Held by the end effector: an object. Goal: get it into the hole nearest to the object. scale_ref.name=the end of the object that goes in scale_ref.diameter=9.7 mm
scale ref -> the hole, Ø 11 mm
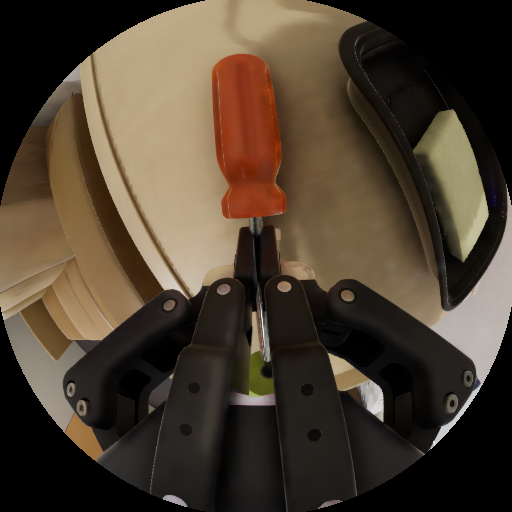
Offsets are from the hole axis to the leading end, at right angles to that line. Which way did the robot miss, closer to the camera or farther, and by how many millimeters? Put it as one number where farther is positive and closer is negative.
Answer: +2.2 mm
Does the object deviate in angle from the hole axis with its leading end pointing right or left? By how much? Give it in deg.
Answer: right, 1°
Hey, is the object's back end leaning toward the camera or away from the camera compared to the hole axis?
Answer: away
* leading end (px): (269,367)
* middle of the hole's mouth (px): (269,370)
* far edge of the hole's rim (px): (269,364)
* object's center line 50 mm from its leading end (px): (264,312)
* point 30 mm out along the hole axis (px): (268,348)
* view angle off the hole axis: 28°
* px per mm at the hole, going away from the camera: 1.2
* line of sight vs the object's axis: 37°
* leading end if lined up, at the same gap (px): (269,369)
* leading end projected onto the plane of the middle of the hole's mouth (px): (269,368)
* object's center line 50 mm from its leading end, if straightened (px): (266,321)
